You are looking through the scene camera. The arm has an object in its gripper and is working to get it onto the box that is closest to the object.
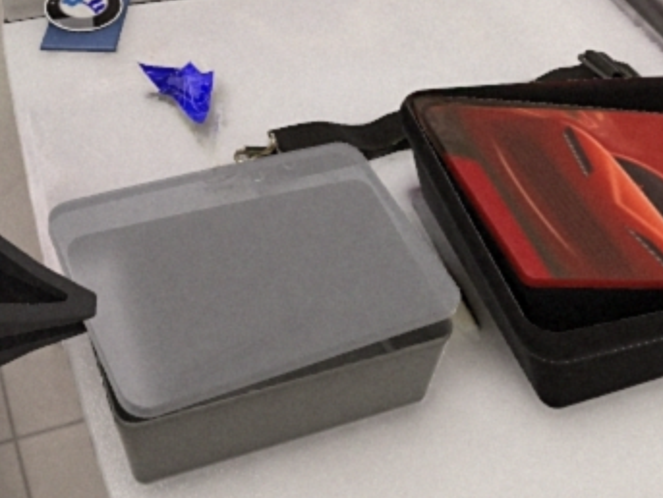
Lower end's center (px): [253, 264]
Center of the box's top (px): [254, 286]
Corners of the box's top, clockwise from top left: [62, 239], [365, 176], [461, 335], [117, 431]
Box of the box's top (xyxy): [62, 176, 461, 431]
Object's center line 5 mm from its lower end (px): [254, 258]
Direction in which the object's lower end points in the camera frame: [-0.34, 0.63, 0.70]
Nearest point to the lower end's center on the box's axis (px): [256, 262]
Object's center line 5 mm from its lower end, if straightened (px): [253, 258]
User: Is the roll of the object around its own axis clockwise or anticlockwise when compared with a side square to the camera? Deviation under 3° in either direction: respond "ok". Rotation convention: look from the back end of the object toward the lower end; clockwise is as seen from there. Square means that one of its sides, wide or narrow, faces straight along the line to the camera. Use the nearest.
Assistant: Anticlockwise
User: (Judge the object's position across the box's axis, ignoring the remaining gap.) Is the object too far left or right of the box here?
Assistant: left
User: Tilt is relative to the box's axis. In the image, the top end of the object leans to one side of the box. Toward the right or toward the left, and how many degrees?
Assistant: Toward the right, 6°
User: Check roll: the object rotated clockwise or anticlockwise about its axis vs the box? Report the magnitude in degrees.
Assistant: Anticlockwise, 7°
